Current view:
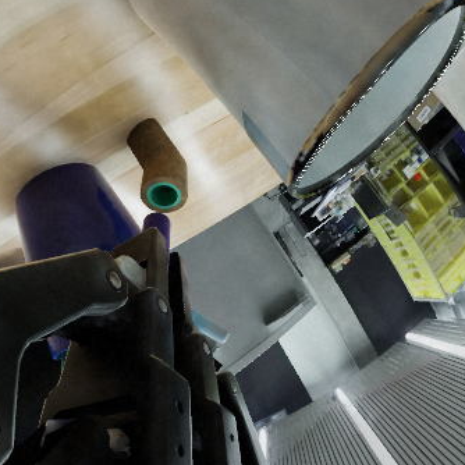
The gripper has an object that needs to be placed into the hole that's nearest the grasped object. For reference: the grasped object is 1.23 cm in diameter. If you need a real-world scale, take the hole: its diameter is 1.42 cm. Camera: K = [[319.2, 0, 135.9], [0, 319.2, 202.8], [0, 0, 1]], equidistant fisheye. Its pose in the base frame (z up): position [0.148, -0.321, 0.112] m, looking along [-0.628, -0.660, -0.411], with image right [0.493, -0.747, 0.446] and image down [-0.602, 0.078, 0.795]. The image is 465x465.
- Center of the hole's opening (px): [163, 195]
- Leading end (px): [157, 222]
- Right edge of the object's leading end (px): [170, 224]
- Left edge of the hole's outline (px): [150, 194]
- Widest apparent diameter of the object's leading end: 27 px
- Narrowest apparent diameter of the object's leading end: 22 px
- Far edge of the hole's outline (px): [162, 206]
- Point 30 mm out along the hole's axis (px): [160, 240]
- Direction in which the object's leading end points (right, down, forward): [0.11, -0.54, 0.83]
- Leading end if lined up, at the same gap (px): [161, 230]
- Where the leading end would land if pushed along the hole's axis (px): [160, 188]
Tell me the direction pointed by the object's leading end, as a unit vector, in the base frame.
[-0.14, -0.68, -0.72]
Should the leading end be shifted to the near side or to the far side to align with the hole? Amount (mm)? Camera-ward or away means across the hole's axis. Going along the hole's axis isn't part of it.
Far side, 4.8 mm
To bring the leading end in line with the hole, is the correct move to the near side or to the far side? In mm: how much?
Far side, 4.8 mm
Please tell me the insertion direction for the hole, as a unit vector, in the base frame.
[0.00, -0.62, -0.79]
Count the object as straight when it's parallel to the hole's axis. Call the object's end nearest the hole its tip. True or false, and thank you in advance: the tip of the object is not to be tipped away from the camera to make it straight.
True
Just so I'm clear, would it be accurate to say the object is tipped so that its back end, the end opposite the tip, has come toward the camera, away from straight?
Yes
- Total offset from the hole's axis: 5.3 mm
